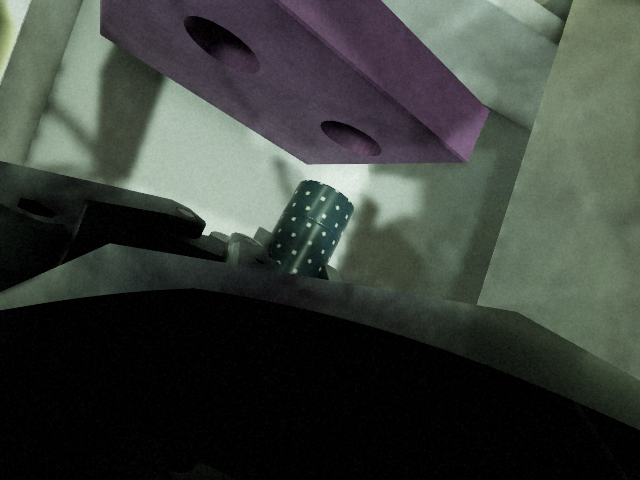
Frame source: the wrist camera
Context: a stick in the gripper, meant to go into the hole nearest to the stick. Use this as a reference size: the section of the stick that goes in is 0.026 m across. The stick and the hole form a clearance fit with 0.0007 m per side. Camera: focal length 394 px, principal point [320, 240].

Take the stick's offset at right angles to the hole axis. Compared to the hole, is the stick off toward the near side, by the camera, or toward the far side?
Toward the far side, 5 mm.

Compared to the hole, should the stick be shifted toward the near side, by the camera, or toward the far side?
Toward the near side, 5 mm.

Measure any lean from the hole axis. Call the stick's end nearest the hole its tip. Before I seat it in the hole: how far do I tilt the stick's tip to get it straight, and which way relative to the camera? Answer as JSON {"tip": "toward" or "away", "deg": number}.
{"tip": "toward", "deg": 11}

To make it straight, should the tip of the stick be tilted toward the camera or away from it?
The tip should be tilted 11° toward the camera.

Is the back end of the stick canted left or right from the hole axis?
Left

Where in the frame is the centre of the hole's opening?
[350, 139]

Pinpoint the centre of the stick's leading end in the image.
[326, 197]

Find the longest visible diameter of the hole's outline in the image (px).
67

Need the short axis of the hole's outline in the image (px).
22

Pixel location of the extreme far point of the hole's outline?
[346, 148]

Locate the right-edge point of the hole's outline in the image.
[381, 153]

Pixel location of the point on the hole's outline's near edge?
[356, 128]

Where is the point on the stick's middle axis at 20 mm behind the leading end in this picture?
[305, 238]

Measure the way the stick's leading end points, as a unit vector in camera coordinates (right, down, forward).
[0.43, -0.86, 0.27]

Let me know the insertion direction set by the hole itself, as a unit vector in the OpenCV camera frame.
[0.42, -0.90, 0.07]

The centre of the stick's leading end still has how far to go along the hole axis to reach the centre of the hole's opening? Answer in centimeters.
2.5 cm

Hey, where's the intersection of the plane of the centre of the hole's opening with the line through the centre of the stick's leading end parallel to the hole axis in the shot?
[351, 144]
